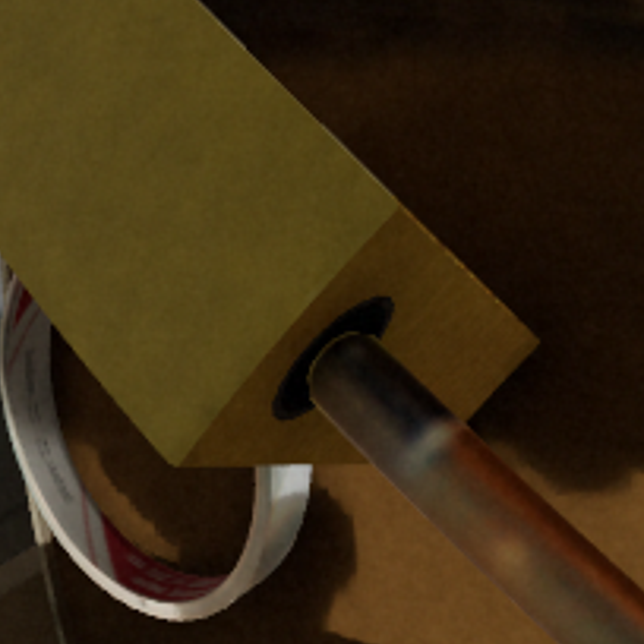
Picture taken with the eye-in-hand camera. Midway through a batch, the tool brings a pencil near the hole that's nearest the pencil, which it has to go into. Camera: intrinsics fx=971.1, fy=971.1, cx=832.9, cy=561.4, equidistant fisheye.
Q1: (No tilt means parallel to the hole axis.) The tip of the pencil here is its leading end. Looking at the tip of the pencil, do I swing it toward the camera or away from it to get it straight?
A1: Toward

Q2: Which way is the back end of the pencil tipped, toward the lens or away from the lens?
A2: Toward the lens

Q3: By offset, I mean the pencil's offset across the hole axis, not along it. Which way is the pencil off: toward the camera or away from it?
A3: Toward the camera, 4.8 mm.

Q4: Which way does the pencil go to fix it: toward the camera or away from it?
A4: Away from the camera, 4.8 mm.
